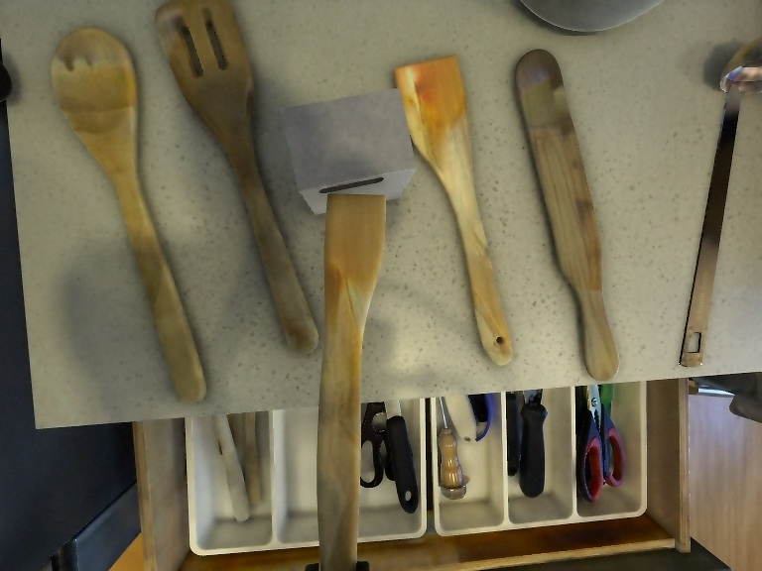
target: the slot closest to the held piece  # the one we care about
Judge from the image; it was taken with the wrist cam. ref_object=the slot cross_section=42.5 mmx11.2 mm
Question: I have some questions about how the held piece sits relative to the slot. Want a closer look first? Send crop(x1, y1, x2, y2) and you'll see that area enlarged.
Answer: crop(230, 110, 530, 410)
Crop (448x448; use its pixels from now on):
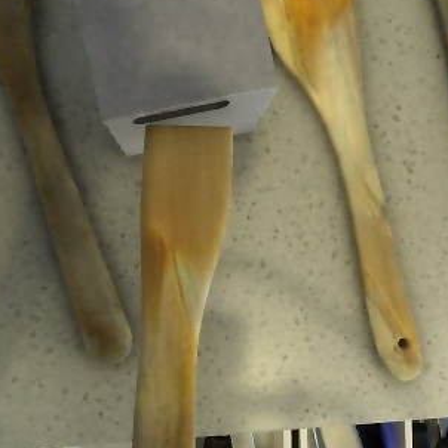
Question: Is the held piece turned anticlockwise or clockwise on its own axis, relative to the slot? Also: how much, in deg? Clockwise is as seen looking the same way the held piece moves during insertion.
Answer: clockwise, 1.0 deg
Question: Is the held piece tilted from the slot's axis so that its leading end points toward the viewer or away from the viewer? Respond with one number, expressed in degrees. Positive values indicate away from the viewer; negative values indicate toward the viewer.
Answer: 21.9
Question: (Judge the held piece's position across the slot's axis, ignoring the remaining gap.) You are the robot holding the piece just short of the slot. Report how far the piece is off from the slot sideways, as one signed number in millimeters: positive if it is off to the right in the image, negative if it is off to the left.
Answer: +1.8 mm
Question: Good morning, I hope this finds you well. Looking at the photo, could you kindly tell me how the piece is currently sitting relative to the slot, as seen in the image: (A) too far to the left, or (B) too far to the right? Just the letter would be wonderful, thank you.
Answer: B
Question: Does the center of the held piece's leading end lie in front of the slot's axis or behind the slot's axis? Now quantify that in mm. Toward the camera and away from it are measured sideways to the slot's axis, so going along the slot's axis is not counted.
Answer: Unclear from this view: probably between 5.0 mm in front and 5.0 mm behind. A closer look or another angle would help.
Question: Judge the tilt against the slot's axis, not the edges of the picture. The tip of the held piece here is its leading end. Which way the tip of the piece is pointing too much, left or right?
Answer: It points too much to the right.
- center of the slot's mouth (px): x=181, y=112
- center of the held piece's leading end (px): x=189, y=126
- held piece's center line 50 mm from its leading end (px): x=186, y=232
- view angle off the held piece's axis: 55.2 deg
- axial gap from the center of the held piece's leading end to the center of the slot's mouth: 6.0 mm
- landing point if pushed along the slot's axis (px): x=186, y=113
